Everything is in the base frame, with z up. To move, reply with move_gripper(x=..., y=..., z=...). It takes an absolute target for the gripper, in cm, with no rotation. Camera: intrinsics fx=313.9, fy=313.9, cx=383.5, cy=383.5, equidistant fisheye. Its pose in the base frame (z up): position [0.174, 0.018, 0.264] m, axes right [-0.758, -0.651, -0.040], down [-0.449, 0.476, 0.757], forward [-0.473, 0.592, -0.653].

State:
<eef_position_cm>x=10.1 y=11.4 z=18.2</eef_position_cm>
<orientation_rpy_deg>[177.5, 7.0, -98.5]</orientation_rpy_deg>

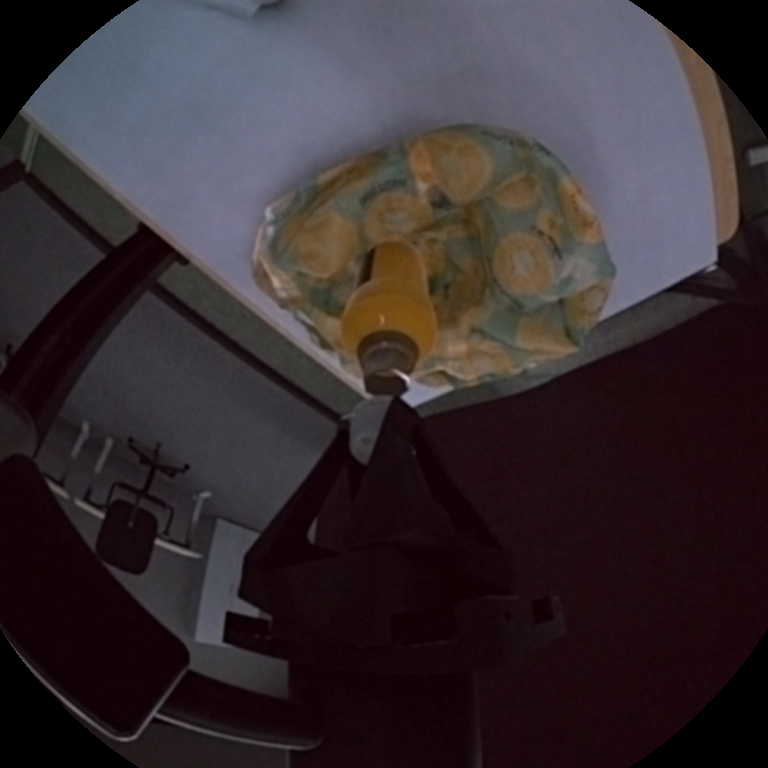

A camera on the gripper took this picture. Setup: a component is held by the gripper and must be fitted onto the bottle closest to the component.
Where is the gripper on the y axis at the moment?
11.4 cm

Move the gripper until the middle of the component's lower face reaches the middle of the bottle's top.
move_gripper(x=10.1, y=11.4, z=16.1)

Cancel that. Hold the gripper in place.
move_gripper(x=10.1, y=11.4, z=18.2)
